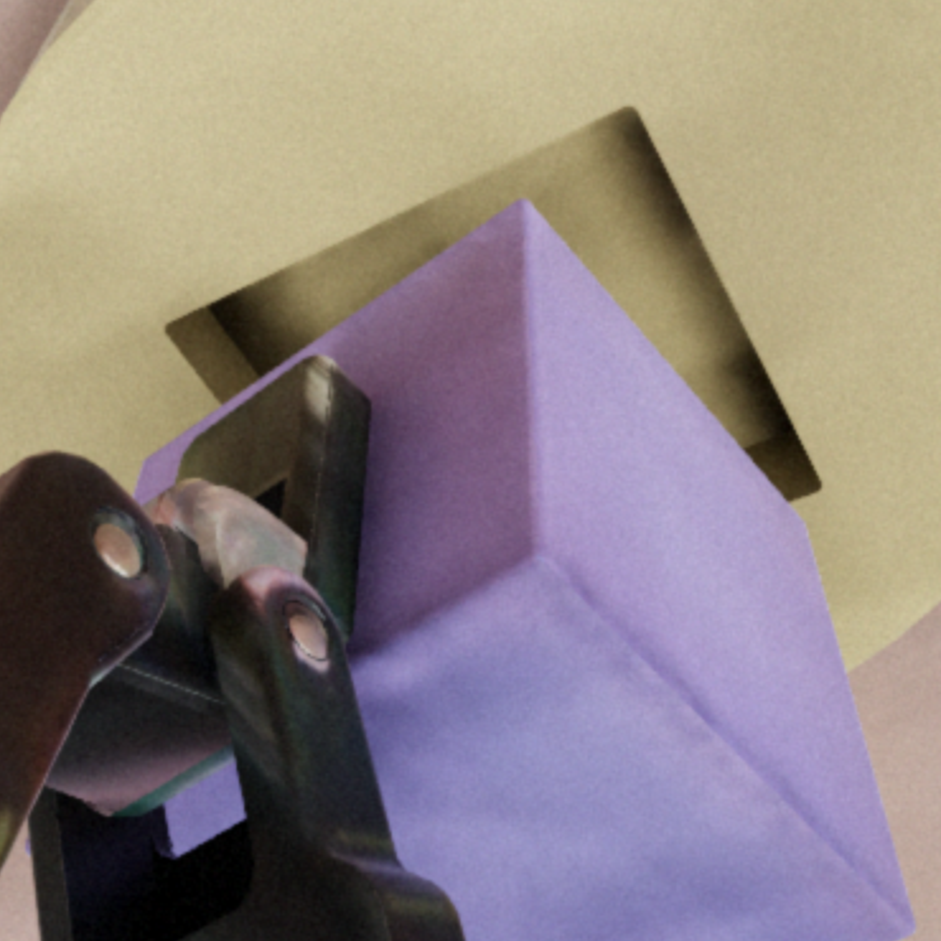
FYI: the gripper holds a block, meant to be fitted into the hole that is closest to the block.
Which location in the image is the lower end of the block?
(474, 490)
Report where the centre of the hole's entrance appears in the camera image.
(503, 410)
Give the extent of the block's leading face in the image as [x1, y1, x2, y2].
[140, 191, 807, 718]
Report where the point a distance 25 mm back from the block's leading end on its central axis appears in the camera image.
(473, 628)
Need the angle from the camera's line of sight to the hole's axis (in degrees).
37
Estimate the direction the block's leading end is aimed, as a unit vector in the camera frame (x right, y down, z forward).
[0.05, -0.58, 0.81]
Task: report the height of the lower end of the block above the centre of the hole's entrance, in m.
0.0130
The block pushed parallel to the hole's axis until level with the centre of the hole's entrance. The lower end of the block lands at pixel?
(473, 428)
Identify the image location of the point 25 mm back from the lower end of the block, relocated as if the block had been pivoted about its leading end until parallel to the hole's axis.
(475, 631)
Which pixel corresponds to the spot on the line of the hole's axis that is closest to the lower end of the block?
(505, 472)
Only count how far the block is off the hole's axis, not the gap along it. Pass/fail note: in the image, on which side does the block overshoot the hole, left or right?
Left
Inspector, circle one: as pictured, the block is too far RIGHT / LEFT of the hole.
Left
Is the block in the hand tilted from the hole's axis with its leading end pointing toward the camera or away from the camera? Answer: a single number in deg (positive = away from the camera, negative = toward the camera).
1
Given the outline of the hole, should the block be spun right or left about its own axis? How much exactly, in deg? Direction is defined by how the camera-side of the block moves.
11 deg right
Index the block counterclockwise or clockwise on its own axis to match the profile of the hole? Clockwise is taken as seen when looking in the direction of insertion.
clockwise
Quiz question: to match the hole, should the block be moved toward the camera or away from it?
Toward it
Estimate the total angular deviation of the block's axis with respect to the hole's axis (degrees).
1
